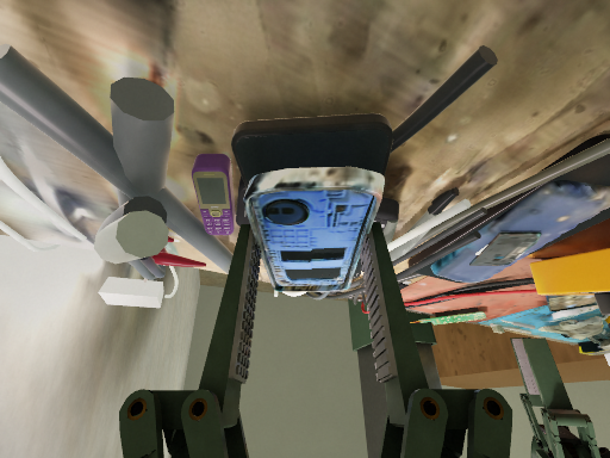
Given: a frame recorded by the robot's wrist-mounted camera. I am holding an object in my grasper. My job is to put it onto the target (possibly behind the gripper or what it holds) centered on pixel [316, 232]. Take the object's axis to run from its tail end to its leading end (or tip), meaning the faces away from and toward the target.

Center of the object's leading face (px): (314, 243)
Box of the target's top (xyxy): [224, 123, 398, 281]
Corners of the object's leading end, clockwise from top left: (238, 168), (390, 165), (350, 280), (277, 280)
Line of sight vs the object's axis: 62 degrees
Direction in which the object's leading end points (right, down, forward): [0.00, -0.86, 0.51]
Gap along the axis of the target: 20 mm
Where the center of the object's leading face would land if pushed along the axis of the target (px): (314, 217)
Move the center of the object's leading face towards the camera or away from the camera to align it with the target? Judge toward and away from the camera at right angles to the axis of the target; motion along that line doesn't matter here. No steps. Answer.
Away
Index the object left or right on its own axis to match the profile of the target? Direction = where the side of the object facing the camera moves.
Left
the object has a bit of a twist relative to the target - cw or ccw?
cw
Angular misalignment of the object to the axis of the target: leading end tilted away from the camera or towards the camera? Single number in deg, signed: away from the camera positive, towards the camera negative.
-4
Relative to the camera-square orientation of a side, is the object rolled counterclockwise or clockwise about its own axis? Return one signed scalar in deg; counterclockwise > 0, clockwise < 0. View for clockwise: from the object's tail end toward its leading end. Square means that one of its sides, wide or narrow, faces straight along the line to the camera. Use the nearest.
-1
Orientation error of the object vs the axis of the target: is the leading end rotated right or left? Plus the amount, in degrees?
0 degrees
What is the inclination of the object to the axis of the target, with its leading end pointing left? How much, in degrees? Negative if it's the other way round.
0
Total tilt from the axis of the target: 4 degrees
